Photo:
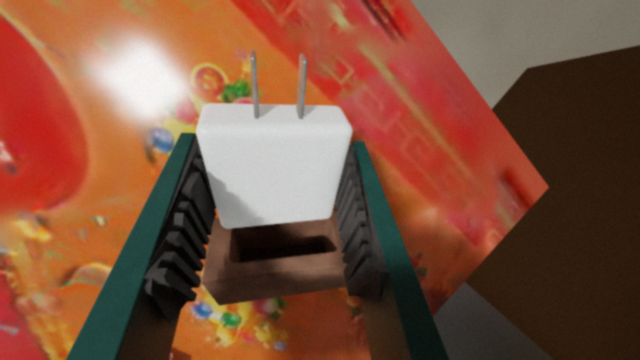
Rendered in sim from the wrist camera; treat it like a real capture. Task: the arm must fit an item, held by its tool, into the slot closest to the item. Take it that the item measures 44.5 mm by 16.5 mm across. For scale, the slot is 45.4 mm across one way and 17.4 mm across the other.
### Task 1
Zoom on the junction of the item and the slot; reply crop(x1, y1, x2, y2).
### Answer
crop(40, 10, 390, 360)
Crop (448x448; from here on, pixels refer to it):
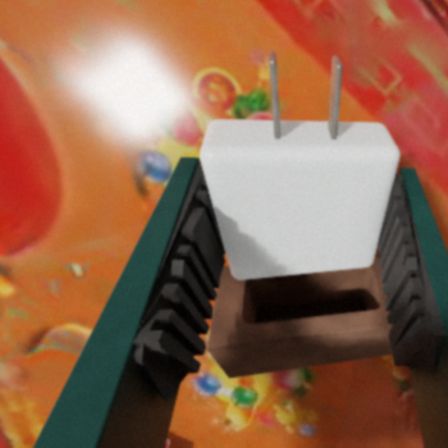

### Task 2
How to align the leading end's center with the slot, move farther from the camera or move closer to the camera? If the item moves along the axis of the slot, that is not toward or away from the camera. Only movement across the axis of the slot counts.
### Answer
closer
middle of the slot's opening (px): (313, 292)

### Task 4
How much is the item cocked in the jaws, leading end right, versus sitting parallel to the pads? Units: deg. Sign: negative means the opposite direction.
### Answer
0

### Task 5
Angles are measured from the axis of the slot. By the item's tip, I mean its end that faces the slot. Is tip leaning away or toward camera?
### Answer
toward

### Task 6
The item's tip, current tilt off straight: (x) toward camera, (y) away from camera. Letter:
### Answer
x
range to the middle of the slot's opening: 10.6 cm
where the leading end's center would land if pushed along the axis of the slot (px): (305, 271)
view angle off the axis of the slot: 28°
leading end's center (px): (304, 257)
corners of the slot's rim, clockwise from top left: (245, 275), (372, 265), (383, 308), (241, 324)
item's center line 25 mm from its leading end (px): (305, 200)

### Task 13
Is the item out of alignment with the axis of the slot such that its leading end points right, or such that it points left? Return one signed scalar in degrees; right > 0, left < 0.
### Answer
-1

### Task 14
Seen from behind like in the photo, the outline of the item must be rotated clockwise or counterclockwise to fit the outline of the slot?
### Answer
clockwise

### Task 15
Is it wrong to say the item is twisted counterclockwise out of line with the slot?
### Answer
No
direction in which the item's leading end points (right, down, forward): [-0.12, 0.73, 0.67]
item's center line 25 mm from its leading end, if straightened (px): (303, 205)

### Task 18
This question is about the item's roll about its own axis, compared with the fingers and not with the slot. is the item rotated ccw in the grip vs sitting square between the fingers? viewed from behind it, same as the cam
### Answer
yes

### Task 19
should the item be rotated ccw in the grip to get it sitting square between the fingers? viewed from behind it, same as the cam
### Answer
no

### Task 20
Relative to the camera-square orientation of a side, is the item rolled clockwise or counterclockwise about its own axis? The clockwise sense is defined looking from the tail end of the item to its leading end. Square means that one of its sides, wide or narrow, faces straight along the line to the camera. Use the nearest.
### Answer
counterclockwise
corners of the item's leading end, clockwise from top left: (237, 245), (362, 236), (372, 269), (233, 283)
